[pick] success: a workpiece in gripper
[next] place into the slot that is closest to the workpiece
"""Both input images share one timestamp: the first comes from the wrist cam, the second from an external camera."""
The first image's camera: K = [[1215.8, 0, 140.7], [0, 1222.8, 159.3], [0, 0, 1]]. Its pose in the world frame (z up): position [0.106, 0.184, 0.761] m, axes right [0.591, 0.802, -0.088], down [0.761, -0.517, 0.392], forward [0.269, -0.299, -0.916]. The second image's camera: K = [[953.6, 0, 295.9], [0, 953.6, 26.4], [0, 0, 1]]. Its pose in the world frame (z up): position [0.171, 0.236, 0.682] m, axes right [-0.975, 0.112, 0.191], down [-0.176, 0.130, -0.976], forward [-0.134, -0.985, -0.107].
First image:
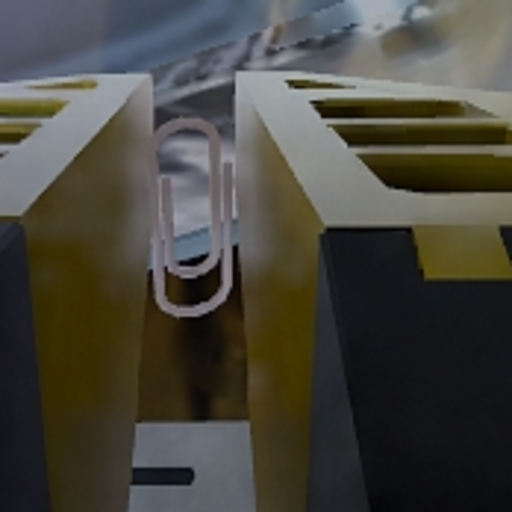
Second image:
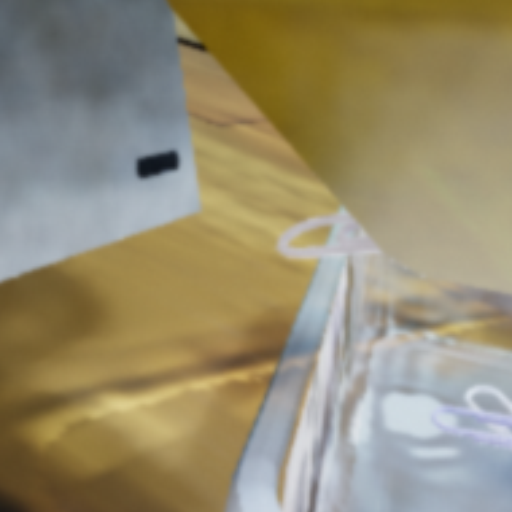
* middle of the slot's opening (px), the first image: (153, 476)
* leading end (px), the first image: (194, 314)
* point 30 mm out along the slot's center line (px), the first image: (114, 305)
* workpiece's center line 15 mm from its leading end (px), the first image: (191, 220)
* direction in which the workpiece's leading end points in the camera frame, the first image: [0.05, 0.69, 0.72]
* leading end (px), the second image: (279, 239)
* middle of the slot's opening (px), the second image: (158, 164)
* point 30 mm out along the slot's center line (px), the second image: (404, 134)
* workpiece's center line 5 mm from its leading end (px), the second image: (322, 235)
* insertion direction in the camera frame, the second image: [-0.90, 0.16, 0.40]
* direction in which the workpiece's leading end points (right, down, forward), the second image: [-0.86, 0.19, 0.47]
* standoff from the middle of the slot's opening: 17.0 mm
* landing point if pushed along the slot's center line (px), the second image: (140, 250)
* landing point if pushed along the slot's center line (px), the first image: (209, 407)
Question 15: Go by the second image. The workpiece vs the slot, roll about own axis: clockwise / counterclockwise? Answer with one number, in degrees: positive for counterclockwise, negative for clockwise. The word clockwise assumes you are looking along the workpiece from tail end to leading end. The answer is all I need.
16
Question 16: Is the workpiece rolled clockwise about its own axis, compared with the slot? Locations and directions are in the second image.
no
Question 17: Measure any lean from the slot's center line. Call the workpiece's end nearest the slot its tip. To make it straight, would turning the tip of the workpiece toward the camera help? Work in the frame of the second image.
Yes
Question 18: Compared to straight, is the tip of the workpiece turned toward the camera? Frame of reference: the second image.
No
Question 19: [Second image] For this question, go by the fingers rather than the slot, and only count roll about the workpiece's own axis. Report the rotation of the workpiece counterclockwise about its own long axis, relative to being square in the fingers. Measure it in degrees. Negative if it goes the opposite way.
14
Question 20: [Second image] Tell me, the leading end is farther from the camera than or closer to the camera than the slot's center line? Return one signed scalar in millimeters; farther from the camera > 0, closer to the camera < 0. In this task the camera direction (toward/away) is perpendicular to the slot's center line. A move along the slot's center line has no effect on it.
-4.9
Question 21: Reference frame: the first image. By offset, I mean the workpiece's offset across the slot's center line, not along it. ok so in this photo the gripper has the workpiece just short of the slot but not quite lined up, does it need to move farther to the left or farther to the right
farther to the left
